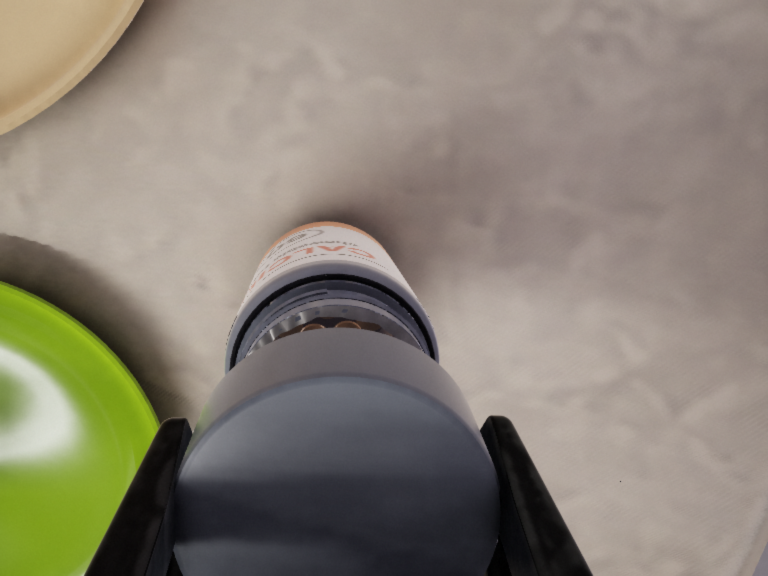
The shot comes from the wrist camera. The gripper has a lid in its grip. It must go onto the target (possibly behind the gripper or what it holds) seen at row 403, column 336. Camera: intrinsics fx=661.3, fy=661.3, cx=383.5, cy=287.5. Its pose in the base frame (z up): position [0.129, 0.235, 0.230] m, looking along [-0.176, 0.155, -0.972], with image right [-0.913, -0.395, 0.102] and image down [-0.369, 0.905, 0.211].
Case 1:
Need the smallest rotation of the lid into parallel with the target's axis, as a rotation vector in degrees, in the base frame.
[5, 0, 0]
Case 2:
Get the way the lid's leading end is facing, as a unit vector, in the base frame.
[0.01, -0.08, -1.00]
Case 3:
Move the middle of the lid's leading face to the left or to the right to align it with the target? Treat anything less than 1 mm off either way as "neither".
neither
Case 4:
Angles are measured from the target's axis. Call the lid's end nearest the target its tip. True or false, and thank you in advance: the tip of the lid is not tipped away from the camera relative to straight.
True
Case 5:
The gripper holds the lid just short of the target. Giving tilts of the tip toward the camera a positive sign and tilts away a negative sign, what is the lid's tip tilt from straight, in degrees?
+4°
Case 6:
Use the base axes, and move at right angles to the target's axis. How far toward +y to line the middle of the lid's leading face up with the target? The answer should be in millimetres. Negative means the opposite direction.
-2.1
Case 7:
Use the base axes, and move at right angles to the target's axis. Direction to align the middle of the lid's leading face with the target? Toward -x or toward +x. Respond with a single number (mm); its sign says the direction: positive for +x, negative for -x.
0.3
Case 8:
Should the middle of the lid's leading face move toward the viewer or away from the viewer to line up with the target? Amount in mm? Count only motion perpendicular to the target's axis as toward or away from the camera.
Toward, 2.0 mm
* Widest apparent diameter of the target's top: 203 px
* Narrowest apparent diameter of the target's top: 188 px
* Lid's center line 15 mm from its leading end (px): (338, 515)
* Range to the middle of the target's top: 13.6 cm
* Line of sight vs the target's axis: 22 degrees
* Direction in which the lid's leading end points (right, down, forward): [-0.07, -0.29, 0.95]
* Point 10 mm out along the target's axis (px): (338, 423)
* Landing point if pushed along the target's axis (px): (334, 412)
